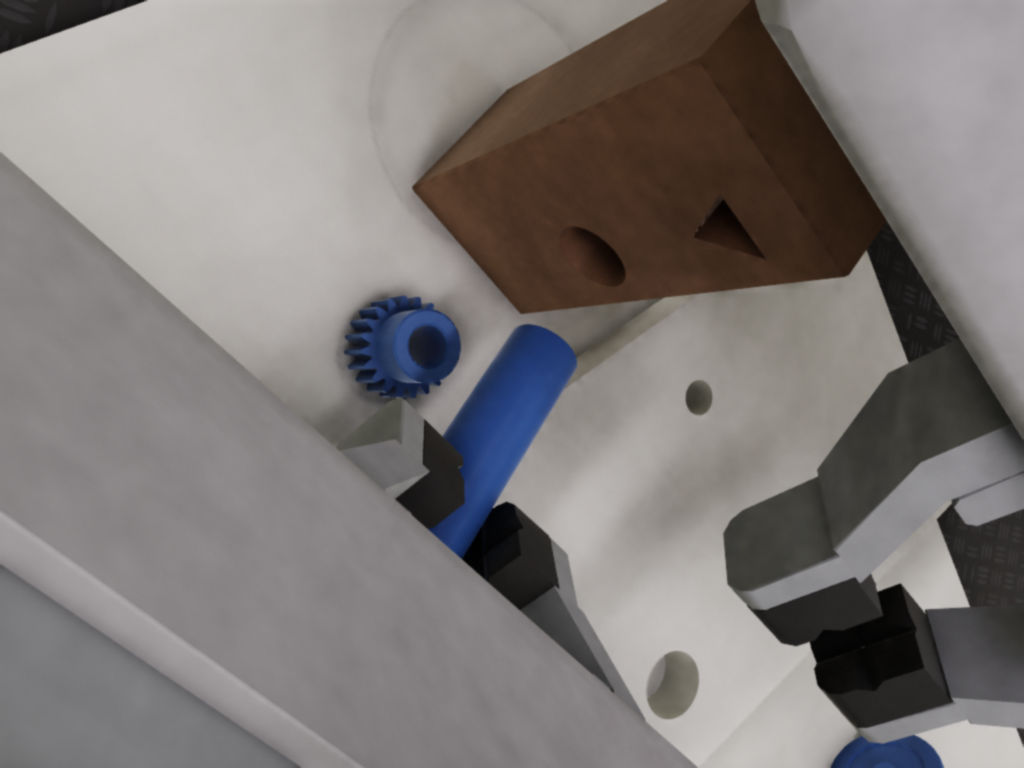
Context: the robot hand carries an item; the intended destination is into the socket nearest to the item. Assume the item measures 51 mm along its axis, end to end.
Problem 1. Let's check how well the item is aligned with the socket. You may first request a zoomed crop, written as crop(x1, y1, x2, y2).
crop(380, 120, 710, 450)
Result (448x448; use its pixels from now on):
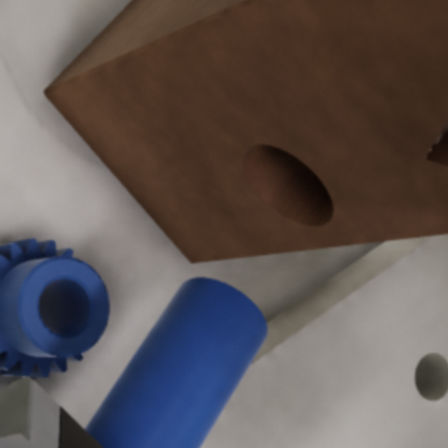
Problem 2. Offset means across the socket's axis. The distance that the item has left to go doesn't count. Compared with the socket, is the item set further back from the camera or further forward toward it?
Further back
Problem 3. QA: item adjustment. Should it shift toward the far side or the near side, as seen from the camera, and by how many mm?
Near side, 3.5 mm
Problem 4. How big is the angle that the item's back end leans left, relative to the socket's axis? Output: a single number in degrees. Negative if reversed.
-6
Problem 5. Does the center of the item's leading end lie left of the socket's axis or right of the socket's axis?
Right
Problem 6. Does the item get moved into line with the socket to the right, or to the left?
left
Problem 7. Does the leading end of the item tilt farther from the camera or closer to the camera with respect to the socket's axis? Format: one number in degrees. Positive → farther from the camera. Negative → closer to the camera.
+9
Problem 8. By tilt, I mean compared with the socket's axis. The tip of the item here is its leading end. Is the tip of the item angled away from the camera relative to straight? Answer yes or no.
yes
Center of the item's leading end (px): (224, 309)
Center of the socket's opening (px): (286, 186)
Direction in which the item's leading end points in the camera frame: [0.47, -0.74, 0.48]
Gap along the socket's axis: 19.7 mm
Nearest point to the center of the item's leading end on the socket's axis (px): (206, 281)
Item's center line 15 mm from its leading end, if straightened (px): (160, 386)
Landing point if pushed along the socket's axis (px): (302, 214)
